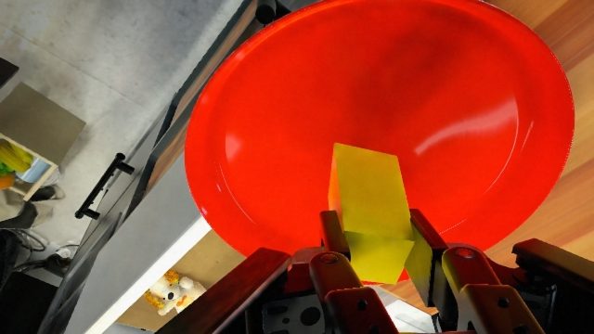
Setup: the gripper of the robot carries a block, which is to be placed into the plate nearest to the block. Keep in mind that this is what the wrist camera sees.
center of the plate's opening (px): [372, 180]
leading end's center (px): [360, 177]
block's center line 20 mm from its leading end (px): [366, 216]
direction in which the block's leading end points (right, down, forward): [-0.03, -0.79, 0.62]
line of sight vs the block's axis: 54.1°
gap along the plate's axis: 14.4 mm
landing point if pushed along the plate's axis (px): [356, 156]
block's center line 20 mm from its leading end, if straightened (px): [366, 210]
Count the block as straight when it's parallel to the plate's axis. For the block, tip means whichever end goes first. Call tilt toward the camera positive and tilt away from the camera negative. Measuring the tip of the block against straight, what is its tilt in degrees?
+10.9°
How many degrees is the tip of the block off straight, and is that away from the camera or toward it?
10.9°, toward the camera
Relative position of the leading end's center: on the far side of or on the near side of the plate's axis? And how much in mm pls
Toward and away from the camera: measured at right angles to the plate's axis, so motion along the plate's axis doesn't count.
near side, 17.1 mm
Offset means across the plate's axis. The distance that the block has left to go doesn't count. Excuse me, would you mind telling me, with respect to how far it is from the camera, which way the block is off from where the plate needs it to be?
Too near the camera
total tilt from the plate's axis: 10.9°
